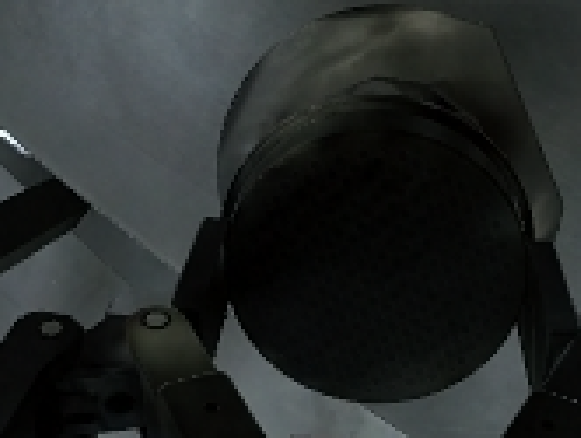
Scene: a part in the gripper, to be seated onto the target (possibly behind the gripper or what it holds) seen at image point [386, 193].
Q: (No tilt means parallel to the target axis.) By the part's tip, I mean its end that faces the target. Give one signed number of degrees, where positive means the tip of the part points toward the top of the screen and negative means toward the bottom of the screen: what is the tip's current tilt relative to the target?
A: 8

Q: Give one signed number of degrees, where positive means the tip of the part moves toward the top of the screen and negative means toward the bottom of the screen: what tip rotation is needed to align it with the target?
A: -8

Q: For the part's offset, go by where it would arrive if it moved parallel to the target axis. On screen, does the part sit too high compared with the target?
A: No

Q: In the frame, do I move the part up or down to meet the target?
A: up
